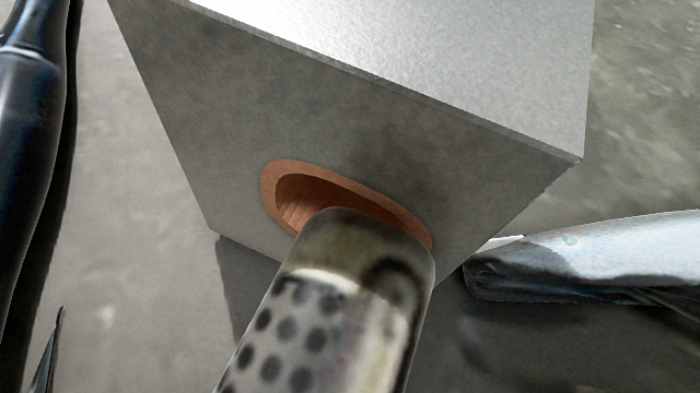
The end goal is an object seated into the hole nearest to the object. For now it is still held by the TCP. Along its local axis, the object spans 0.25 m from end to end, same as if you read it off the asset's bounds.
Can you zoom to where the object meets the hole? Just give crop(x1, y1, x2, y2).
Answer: crop(190, 3, 580, 393)
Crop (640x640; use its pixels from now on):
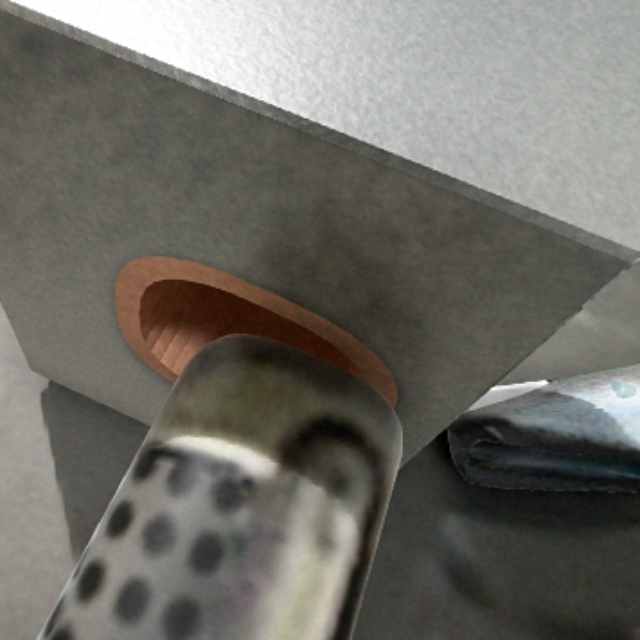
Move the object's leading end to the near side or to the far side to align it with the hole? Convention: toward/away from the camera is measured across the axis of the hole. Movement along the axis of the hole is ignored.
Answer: far side
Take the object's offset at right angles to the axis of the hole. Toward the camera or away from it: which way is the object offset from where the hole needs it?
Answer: Toward
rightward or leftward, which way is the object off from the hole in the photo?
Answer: rightward
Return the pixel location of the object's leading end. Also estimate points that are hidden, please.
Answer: (299, 390)
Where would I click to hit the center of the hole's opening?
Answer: (245, 364)
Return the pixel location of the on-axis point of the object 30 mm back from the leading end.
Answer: (216, 586)
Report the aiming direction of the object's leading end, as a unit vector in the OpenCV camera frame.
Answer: [0.38, -0.76, 0.52]
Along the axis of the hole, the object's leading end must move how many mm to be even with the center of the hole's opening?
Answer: 2 mm
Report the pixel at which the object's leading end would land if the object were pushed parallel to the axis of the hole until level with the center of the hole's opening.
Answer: (303, 381)
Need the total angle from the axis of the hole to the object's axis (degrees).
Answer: 0°
